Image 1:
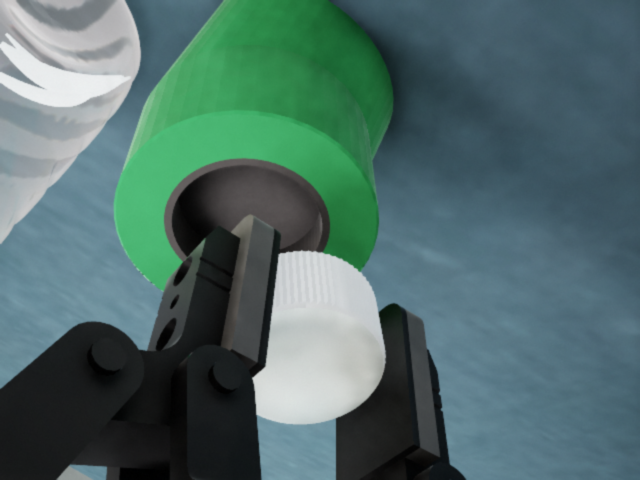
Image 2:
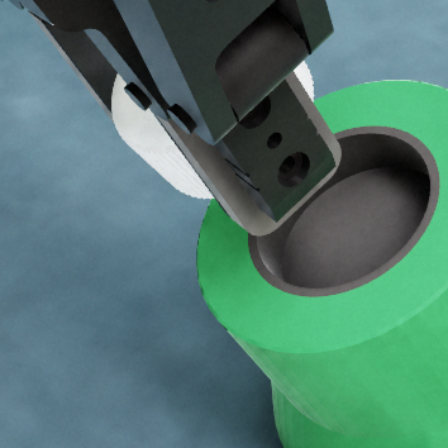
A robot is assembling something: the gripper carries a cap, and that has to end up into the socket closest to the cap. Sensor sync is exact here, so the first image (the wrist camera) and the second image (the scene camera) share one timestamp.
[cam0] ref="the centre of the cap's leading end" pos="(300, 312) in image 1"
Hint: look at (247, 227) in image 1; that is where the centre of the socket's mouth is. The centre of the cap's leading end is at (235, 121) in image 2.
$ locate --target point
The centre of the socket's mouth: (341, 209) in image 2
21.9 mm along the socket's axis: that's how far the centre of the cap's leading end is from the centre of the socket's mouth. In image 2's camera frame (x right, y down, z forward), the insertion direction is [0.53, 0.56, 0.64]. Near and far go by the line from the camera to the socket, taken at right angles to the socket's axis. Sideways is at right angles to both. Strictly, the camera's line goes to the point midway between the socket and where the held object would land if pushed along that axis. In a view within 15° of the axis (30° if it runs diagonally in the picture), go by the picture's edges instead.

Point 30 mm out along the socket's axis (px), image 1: (238, 321)
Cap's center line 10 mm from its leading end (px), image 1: (302, 343)
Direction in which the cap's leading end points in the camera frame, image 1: [-0.07, -0.55, 0.83]
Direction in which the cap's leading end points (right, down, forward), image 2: [0.60, 0.46, 0.65]
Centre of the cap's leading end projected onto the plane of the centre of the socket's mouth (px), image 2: (288, 190)
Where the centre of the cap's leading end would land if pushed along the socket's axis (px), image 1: (300, 246)
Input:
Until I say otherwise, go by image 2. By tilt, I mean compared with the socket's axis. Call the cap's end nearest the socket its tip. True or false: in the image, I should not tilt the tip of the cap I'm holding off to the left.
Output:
False
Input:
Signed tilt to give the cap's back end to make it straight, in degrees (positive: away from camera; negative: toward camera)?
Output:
+3°
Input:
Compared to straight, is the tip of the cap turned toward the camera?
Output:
No
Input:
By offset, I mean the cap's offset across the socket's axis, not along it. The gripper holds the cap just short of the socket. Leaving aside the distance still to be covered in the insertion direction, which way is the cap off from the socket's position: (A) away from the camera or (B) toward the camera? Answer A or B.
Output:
A
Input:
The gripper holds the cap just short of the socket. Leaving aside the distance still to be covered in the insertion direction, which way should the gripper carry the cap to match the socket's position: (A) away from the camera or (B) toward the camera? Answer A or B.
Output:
B
